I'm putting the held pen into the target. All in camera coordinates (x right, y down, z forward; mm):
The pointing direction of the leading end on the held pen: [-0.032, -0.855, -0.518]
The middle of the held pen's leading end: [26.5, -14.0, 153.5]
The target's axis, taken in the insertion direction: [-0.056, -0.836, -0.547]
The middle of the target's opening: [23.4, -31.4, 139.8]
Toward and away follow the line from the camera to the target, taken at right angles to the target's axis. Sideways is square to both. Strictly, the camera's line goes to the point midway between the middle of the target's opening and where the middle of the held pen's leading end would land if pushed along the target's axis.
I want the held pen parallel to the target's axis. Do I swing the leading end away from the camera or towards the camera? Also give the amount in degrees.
2° towards

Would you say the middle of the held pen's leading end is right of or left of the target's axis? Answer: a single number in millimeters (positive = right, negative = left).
+1.6

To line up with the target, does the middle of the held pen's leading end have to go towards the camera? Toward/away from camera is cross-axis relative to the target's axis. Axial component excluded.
Yes

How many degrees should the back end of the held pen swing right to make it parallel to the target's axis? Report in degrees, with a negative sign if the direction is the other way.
+1
